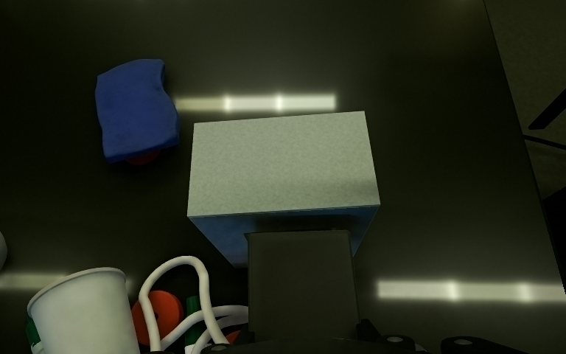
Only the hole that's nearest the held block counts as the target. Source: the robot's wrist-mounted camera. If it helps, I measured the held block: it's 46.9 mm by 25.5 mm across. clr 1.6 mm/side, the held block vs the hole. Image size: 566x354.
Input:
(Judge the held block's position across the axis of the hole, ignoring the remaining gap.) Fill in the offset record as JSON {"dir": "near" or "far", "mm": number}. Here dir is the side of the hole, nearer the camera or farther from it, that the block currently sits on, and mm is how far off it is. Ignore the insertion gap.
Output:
{"dir": "near", "mm": 27.6}

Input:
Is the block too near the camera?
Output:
Yes

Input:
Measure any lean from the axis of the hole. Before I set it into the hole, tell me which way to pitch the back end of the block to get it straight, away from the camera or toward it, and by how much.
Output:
Toward the camera by 2°

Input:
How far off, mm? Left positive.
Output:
-3.2 mm
